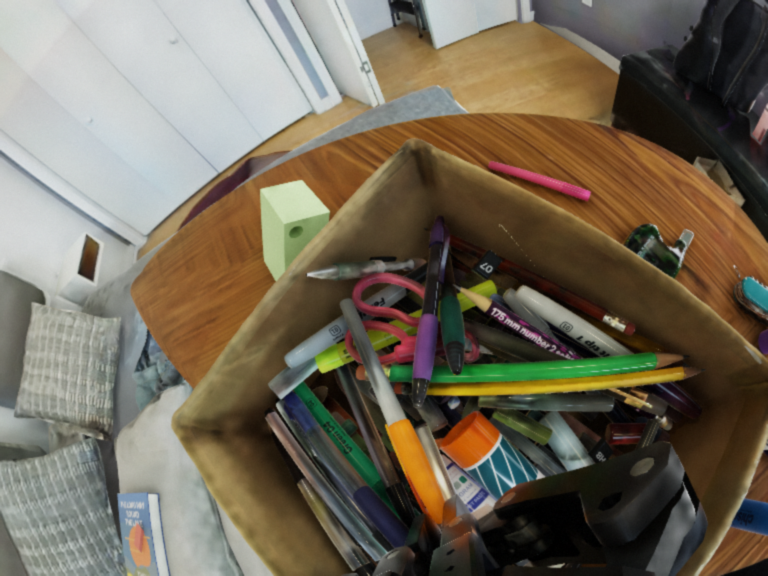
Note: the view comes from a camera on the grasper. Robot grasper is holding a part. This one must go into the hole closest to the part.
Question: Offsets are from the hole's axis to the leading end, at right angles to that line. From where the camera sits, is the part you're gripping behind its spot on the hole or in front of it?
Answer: Behind

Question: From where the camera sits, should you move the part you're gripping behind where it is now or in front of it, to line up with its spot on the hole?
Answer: In front

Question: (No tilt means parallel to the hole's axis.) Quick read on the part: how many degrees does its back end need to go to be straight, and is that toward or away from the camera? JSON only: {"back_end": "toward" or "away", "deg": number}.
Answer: {"back_end": "away", "deg": 5}

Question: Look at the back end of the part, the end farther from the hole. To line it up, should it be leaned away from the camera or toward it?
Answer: Away

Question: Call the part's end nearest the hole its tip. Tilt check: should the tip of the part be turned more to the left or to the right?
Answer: left

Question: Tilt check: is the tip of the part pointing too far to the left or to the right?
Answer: right
